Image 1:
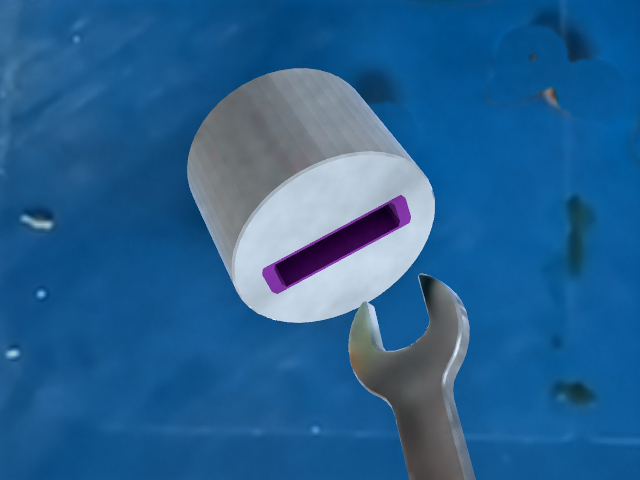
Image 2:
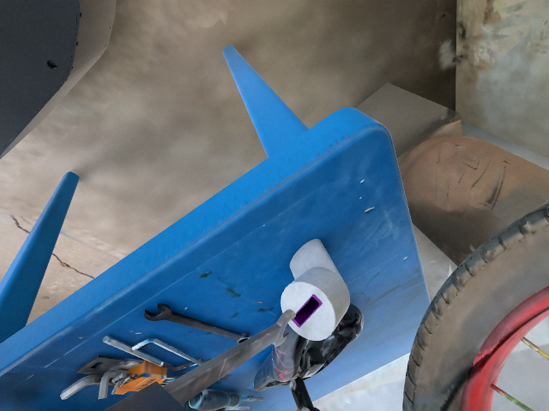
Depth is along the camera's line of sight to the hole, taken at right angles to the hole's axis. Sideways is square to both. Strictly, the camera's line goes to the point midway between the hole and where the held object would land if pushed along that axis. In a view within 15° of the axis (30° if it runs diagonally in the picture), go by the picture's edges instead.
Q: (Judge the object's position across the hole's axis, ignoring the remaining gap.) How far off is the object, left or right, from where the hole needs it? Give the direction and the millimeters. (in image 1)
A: 5.5 mm right

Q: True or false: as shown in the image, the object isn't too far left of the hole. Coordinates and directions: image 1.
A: True

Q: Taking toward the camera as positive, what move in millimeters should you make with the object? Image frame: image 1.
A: 3.3 mm

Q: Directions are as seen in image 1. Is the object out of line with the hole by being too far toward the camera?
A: No

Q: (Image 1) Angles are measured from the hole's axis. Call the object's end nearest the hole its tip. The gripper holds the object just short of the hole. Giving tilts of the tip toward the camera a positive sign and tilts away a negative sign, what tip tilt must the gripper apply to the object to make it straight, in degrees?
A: -5°

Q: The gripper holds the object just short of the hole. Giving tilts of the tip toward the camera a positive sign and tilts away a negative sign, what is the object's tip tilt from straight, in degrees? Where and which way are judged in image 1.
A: +5°

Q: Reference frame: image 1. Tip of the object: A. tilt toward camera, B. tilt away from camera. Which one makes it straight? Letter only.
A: B

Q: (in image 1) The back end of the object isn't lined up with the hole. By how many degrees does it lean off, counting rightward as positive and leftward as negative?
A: -17°

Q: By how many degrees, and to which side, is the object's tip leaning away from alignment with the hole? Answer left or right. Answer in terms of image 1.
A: 17 degrees, right

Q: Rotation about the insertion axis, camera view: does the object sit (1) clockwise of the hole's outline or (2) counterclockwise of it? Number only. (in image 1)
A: 2
